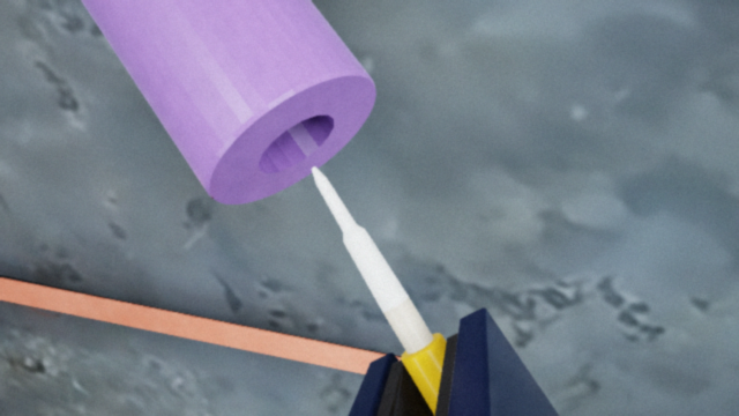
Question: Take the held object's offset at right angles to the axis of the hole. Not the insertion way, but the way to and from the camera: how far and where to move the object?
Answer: 3 mm farther from the camera
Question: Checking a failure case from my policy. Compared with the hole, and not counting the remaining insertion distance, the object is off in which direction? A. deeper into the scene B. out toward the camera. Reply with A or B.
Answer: B
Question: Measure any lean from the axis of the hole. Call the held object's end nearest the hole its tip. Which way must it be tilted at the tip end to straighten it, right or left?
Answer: left
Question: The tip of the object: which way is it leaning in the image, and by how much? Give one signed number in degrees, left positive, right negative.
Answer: -5°
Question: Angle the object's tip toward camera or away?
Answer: away
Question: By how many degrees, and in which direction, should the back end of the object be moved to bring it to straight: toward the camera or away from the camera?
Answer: 11°, toward the camera
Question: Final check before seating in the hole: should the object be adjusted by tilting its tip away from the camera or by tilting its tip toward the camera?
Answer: It should be adjusted by tilting its tip 11° away from the camera.
